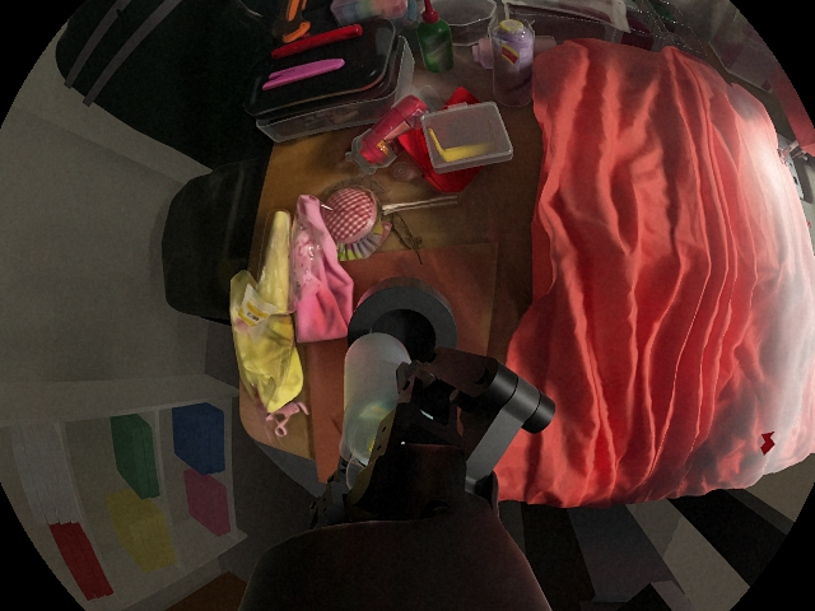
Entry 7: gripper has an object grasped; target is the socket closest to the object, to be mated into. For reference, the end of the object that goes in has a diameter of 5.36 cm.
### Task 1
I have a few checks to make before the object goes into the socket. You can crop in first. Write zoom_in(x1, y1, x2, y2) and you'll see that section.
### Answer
zoom_in(250, 290, 430, 470)
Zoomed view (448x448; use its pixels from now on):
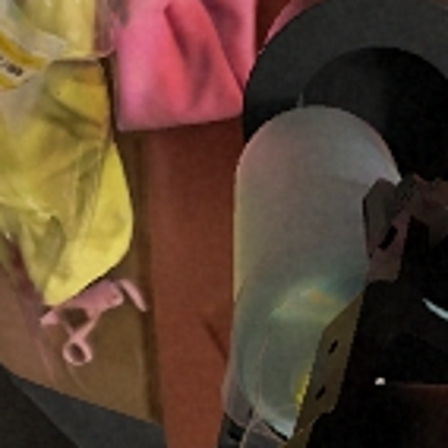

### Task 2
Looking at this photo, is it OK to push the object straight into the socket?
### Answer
No. Swing the object's rear end 8 degrees left and 5 degrees to the far side, pivoting on its leading end. Move the object 20 mm right and 15 mm to the near side. Then push it straight in.

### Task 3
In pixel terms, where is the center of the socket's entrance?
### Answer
(378, 126)

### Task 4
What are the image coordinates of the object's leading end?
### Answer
(314, 177)

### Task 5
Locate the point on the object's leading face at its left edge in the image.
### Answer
(238, 174)

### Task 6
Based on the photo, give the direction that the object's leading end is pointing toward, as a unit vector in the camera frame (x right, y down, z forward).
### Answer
[-0.17, -0.21, 0.96]

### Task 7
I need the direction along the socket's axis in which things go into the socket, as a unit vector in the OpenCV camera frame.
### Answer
[-0.02, -0.29, 0.96]

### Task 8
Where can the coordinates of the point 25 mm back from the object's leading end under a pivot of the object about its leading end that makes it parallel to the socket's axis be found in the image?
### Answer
(309, 214)
